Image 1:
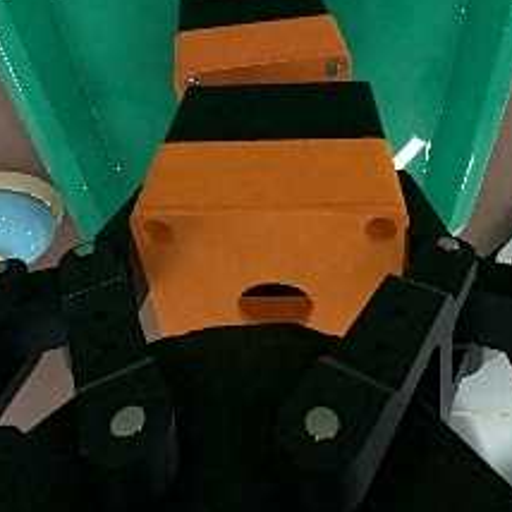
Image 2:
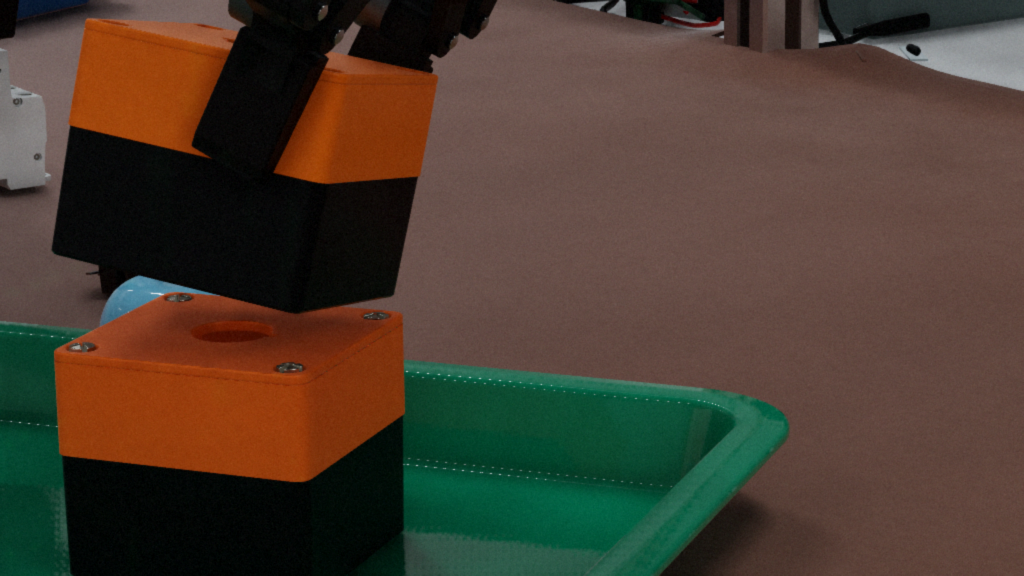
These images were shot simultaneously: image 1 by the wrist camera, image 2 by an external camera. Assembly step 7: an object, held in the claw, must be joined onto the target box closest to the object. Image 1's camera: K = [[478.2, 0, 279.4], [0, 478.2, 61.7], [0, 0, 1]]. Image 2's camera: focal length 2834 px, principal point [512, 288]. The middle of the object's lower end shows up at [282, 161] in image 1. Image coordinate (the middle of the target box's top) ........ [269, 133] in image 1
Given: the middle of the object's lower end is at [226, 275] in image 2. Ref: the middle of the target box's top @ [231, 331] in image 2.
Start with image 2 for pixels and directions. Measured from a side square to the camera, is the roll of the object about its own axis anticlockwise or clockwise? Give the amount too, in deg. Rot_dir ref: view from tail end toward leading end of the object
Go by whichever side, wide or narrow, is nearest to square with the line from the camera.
24° clockwise
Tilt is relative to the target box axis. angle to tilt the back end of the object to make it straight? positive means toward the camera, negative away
+5°
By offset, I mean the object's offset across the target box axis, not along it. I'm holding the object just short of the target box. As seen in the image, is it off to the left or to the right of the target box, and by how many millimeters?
To the left, 0.9 mm
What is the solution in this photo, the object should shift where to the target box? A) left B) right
B
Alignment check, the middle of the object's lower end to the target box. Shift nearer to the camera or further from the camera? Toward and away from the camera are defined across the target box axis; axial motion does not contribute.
further
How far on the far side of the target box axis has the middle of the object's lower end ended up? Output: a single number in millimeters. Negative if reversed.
-3.0
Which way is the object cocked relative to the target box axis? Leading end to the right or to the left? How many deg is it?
12° left
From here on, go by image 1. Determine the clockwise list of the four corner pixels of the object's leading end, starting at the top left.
[183, 84], [371, 79], [365, 225], [209, 227]
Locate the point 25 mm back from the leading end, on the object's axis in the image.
[280, 206]
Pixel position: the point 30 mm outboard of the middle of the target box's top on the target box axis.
[279, 188]
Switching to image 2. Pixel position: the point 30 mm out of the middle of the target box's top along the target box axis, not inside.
[227, 227]
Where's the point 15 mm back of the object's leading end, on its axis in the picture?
[235, 223]
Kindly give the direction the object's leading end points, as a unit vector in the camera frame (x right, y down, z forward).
[-0.19, 0.97, 0.14]
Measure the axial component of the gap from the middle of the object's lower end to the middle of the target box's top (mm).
17.0
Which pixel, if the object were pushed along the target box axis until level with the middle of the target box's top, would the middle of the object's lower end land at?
[228, 333]
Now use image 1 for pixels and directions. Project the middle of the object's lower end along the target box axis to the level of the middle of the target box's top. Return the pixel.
[276, 131]
